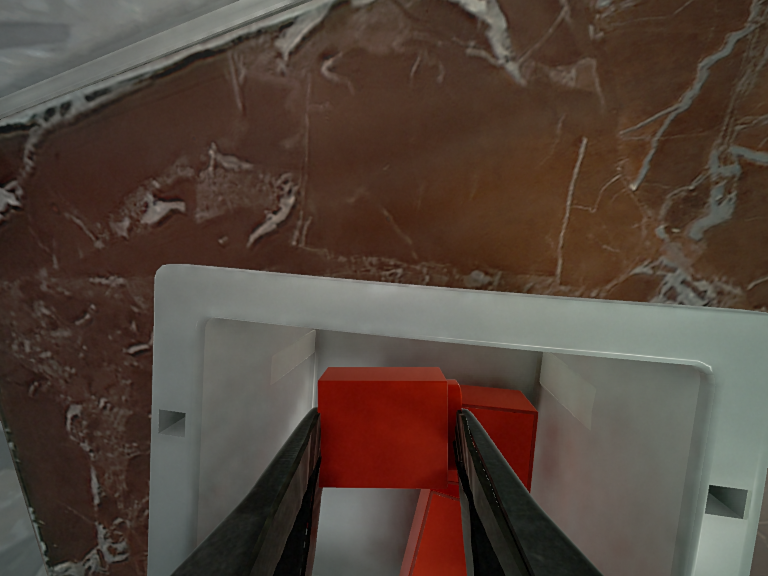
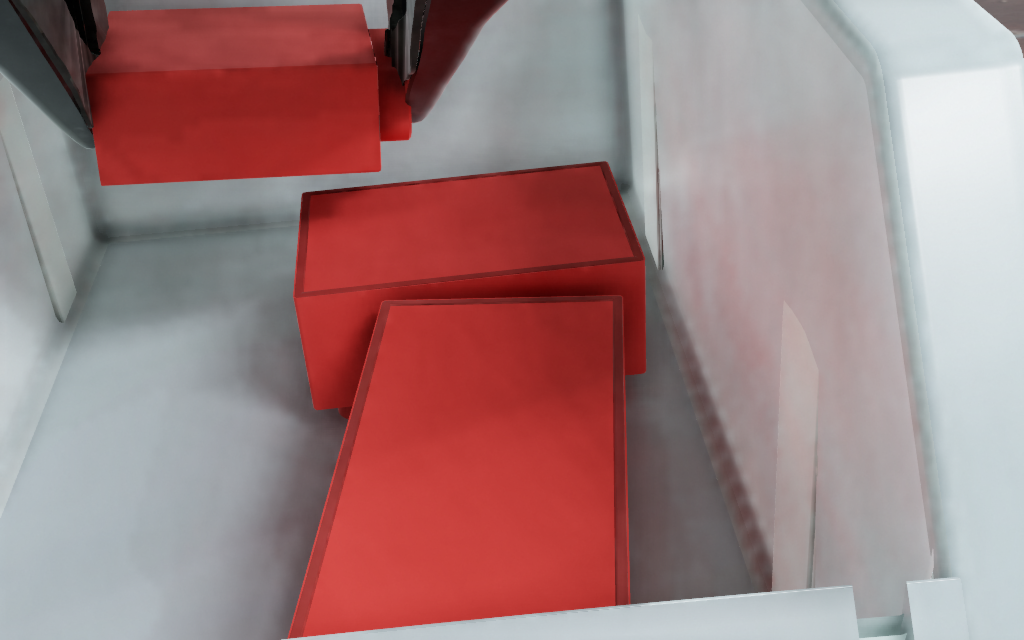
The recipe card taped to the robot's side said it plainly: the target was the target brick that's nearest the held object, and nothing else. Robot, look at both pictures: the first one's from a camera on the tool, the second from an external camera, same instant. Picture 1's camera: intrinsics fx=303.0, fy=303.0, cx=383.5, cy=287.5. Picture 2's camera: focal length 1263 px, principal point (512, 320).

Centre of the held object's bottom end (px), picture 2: (245, 139)
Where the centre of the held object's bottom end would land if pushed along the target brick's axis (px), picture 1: (386, 399)
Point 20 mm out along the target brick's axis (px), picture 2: (450, 94)
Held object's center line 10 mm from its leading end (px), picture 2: (239, 74)
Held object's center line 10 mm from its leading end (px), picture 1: (383, 426)
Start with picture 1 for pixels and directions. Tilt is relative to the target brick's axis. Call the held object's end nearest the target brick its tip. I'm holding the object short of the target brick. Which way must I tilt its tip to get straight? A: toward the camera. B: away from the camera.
A
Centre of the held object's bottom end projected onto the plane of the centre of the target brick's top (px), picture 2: (257, 200)
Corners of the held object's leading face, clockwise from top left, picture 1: (328, 366), (439, 366), (439, 459), (329, 457)
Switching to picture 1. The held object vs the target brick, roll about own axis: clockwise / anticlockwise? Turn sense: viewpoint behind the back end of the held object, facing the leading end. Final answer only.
Anticlockwise
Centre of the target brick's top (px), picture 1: (466, 446)
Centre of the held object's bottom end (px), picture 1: (383, 412)
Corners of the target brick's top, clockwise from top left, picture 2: (300, 191), (608, 159), (648, 260), (291, 299)
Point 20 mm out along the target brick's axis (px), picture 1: (477, 484)
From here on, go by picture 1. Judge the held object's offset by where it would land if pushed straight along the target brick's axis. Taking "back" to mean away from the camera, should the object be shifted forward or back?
back
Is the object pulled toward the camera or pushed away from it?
pulled
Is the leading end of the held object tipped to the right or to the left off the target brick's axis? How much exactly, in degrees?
5° left
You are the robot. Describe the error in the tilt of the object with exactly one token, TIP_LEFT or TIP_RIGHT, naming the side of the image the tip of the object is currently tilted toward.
TIP_LEFT
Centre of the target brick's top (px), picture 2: (462, 223)
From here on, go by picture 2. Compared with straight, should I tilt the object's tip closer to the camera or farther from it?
Farther from the camera.
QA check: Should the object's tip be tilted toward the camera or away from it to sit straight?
The tip should be tilted 3° away from the camera.
